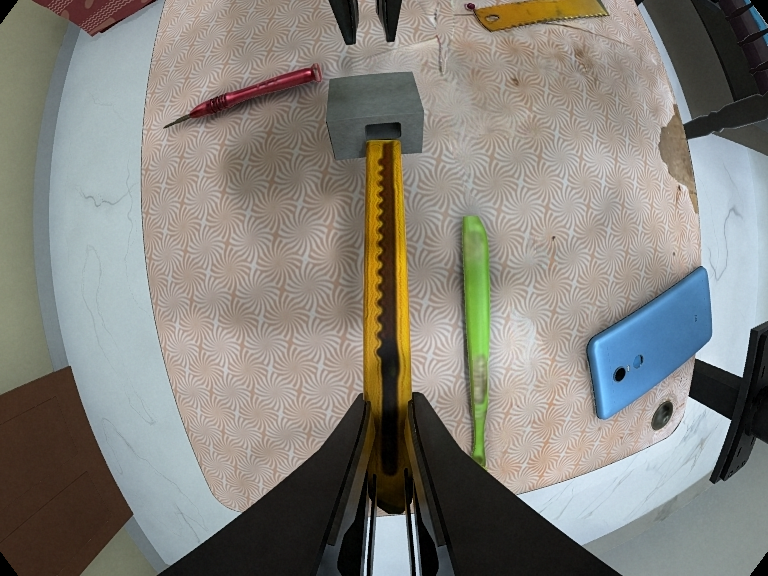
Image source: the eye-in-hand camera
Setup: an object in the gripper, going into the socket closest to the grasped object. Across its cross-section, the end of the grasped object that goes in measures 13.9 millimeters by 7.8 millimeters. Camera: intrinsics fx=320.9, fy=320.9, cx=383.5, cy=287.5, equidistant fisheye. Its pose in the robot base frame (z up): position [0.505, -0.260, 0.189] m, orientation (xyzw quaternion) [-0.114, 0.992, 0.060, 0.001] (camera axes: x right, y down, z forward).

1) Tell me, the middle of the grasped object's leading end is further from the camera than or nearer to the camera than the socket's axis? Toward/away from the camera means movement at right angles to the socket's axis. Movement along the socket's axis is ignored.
Further
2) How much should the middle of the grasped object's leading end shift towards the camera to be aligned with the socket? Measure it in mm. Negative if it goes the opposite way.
5
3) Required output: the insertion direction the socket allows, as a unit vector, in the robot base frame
[0.28, -0.82, -0.49]
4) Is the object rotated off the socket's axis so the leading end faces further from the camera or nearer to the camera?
Nearer
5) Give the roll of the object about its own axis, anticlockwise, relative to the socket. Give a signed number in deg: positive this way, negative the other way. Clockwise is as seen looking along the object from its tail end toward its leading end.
-2
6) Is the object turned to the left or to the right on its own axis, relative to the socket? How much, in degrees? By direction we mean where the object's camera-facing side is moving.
2° right
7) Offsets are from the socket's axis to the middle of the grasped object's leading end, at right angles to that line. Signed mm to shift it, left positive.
-1 mm
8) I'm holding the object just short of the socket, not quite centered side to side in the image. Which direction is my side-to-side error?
Leftward.
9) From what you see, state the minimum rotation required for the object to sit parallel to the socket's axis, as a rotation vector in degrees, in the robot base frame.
[3, -1, 3]
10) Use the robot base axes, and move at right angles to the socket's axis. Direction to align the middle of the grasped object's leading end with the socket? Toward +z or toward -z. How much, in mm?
5 mm +z
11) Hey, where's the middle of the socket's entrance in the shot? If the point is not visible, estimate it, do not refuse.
(383, 131)
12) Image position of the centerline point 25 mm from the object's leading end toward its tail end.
(384, 192)
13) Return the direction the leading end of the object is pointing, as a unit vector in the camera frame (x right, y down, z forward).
[-0.01, -0.94, 0.34]
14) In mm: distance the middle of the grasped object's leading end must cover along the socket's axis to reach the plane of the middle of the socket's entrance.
3 mm
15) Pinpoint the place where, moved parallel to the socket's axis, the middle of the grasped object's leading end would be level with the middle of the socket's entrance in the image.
(382, 141)
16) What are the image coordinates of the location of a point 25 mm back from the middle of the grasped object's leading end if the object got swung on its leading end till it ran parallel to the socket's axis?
(388, 190)
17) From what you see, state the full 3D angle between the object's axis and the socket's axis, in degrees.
5
